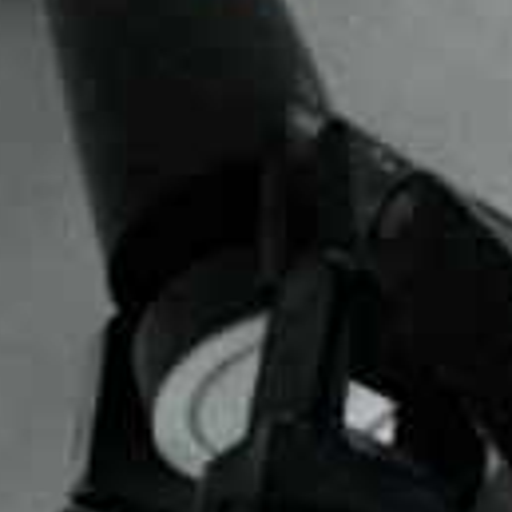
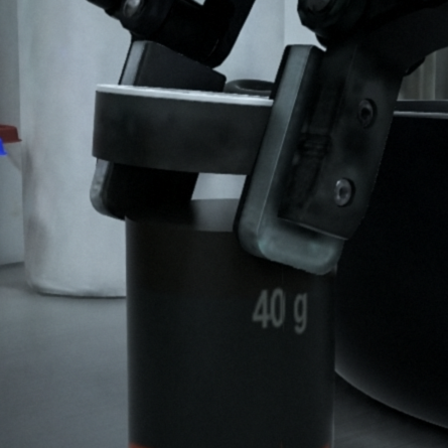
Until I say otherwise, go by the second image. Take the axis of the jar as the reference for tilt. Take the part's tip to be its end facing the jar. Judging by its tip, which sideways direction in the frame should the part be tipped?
Right
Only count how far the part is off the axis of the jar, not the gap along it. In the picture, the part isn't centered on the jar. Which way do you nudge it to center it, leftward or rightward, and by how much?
Rightward, 5.9 mm
